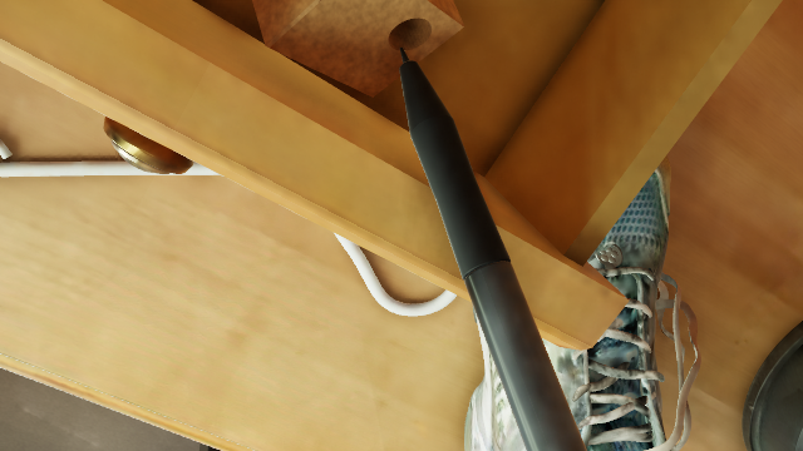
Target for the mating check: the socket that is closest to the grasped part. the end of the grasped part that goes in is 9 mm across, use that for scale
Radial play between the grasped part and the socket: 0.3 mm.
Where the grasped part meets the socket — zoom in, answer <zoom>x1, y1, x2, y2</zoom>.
<zoom>280, 0, 500, 220</zoom>
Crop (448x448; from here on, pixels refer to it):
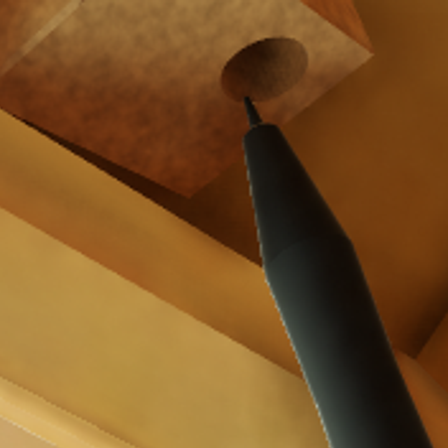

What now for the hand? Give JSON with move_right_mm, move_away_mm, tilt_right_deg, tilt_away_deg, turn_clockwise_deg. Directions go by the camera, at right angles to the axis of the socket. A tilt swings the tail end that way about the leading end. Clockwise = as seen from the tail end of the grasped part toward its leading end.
{"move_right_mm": 2.7, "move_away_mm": 2.3, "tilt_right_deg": 0, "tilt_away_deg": 0, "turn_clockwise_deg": 0}

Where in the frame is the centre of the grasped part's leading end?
[245, 97]

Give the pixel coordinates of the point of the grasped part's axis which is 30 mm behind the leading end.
[345, 346]

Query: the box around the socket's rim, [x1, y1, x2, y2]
[220, 37, 308, 103]

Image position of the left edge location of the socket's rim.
[221, 89]

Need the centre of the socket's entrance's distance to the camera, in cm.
14.7 cm

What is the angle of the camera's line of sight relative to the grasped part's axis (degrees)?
54°

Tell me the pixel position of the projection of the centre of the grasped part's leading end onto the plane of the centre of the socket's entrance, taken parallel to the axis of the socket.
[234, 68]
